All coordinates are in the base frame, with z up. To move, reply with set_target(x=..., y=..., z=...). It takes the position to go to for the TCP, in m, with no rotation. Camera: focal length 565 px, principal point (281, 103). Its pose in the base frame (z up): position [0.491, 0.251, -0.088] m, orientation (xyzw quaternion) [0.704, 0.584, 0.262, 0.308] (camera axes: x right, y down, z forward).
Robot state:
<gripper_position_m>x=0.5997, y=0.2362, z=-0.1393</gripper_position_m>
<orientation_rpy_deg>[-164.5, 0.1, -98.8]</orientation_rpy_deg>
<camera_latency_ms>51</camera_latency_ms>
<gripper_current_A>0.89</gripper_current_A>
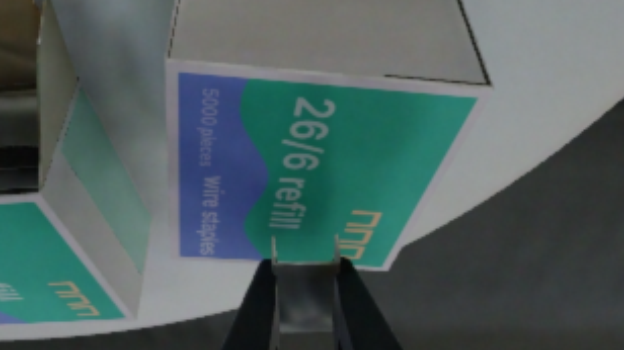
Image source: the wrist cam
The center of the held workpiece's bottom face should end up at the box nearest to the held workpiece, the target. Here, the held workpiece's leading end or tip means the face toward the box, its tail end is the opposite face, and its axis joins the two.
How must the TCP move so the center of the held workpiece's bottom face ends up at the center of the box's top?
set_target(x=0.5854, y=0.2383, z=-0.1499)
